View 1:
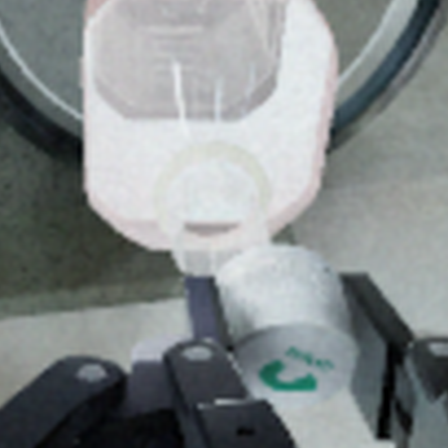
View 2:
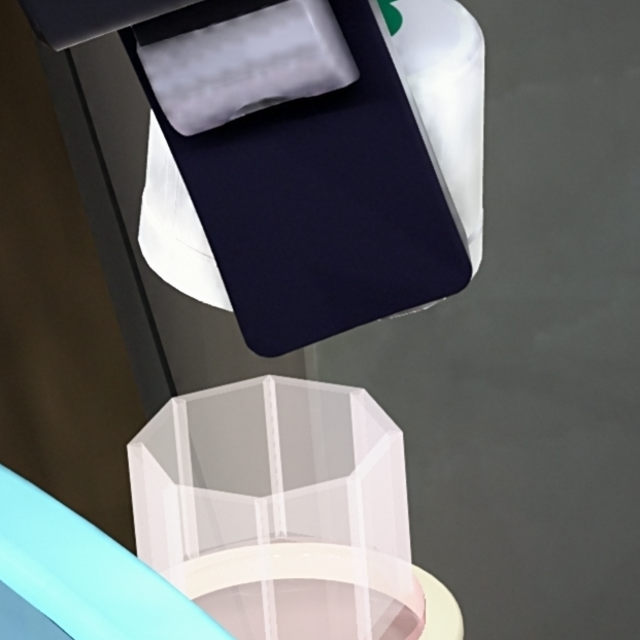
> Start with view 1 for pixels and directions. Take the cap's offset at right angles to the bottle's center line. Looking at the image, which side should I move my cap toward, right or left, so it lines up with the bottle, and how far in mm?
Left, 9.8 mm

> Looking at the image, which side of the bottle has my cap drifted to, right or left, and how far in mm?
Right, 9.8 mm

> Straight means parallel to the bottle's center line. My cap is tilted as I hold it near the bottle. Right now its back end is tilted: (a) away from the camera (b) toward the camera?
a

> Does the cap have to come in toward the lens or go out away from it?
in

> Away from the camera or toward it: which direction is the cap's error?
Away from the camera.
